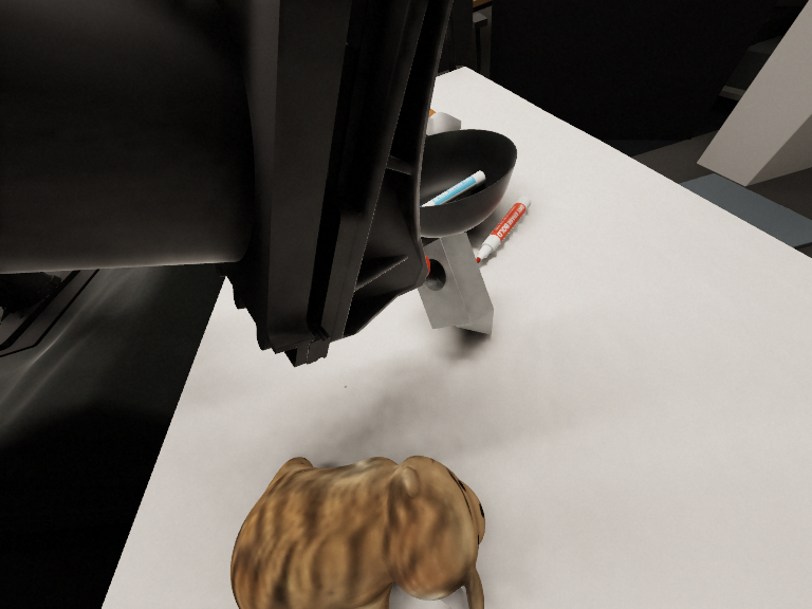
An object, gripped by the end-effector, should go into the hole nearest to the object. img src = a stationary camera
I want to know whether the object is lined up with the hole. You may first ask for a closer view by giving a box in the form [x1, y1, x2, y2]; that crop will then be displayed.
[390, 210, 500, 320]
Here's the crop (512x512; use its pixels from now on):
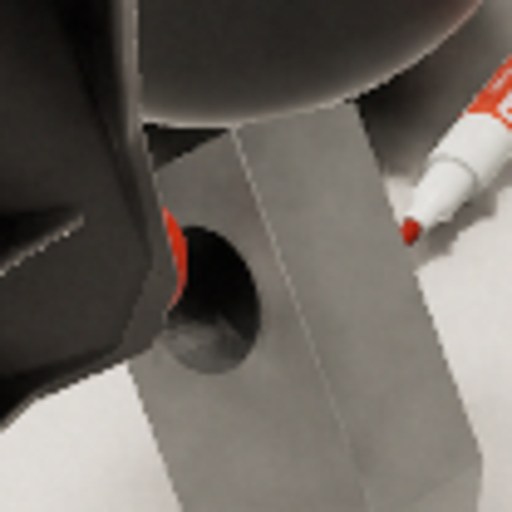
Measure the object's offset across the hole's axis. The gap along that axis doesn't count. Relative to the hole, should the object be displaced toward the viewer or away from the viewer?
Away from the viewer
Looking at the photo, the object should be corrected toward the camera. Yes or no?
No
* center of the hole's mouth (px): (199, 301)
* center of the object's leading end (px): (144, 253)
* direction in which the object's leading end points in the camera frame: [0.73, -0.31, 0.61]
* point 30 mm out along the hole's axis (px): (65, 348)
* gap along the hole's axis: 21.9 mm
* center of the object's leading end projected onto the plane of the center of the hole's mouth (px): (242, 224)
